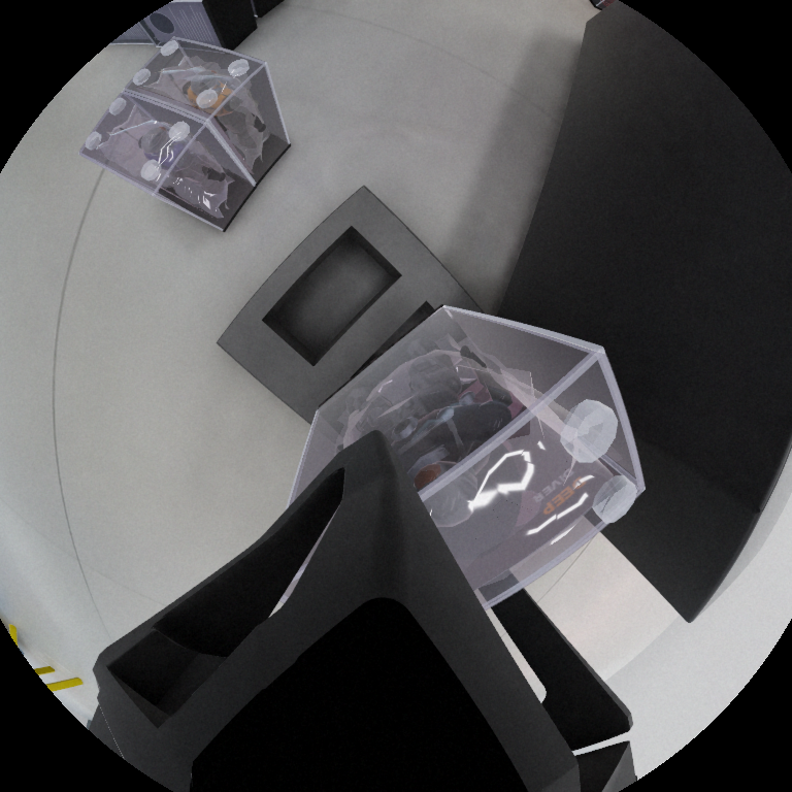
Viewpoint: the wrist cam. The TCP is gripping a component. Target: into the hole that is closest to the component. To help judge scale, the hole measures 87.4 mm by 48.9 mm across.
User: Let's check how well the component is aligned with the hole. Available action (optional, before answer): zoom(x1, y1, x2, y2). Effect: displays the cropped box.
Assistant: zoom(270, 240, 680, 650)
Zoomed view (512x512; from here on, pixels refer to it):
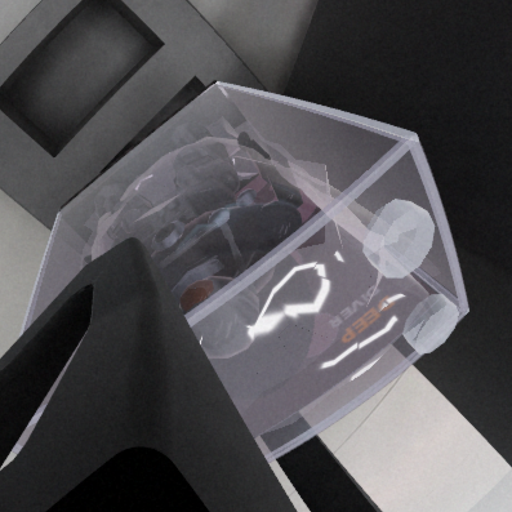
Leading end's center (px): [168, 185]
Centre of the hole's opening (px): [170, 159]
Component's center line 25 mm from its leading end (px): [178, 206]
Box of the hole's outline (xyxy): [86, 75, 249, 238]
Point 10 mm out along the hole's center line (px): [174, 163]
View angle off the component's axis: 19.6°
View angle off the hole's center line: 18.1°
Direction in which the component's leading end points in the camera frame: [-0.11, -0.33, 0.94]
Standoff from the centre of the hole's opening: 57.8 mm
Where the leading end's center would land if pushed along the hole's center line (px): [147, 155]
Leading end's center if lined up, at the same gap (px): [198, 190]

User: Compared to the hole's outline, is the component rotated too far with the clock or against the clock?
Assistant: with

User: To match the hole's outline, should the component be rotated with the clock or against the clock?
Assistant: against

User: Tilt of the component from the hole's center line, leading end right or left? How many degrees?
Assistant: 4.2° right

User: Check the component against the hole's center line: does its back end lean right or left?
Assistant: Left

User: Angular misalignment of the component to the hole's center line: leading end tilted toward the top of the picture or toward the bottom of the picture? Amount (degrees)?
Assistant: 0.8° up

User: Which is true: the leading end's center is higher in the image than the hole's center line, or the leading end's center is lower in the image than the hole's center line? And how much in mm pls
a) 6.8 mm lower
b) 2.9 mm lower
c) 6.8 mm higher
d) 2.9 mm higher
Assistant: d

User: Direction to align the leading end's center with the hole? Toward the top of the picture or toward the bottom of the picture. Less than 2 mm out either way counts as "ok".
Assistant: Down
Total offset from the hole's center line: 13.5 mm
